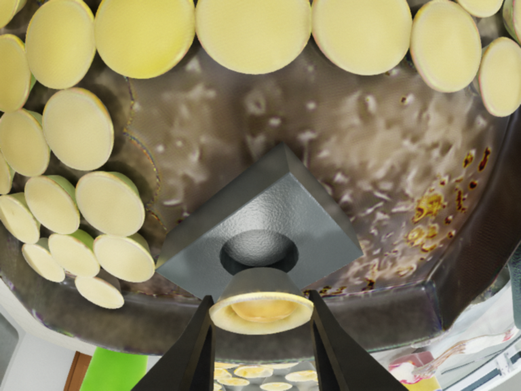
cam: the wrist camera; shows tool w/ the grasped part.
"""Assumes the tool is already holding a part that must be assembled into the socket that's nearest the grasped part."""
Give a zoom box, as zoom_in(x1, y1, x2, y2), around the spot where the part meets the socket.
zoom_in(200, 210, 350, 360)
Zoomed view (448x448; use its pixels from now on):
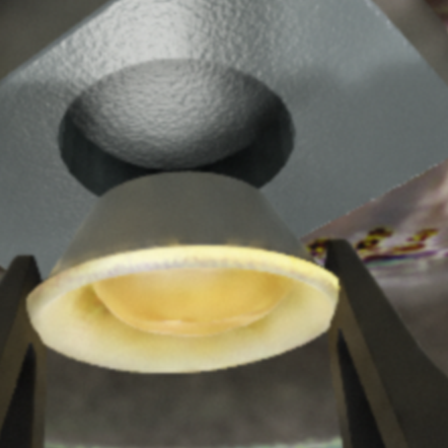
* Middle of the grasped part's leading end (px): (180, 213)
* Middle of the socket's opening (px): (176, 146)
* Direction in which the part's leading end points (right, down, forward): [-0.03, -0.69, 0.72]
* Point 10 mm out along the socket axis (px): (177, 185)
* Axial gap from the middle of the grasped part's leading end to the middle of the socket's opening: 17.0 mm
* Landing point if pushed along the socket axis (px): (179, 145)

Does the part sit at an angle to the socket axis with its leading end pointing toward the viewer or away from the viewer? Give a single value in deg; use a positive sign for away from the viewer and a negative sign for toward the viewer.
-9.1

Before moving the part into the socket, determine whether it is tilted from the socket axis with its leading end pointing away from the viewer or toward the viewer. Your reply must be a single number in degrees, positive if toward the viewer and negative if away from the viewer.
9.1

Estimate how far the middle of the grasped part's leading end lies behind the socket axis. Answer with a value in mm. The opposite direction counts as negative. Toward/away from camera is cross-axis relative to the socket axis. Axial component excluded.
-0.3

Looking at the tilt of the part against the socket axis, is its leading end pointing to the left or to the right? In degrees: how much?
Left, 1.0 degrees
